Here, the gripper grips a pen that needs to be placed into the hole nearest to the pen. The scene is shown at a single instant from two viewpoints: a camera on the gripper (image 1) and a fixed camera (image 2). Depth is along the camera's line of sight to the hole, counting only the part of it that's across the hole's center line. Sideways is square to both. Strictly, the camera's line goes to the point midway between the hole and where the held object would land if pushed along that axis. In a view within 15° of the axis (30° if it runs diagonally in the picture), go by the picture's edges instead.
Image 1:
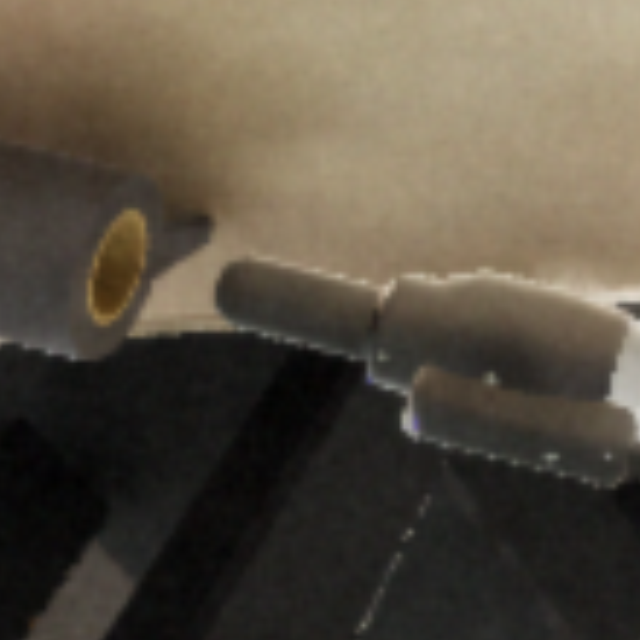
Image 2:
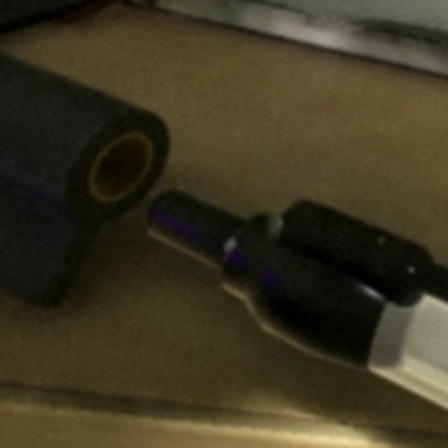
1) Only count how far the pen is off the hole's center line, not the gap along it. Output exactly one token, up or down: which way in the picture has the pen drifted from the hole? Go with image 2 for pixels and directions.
down
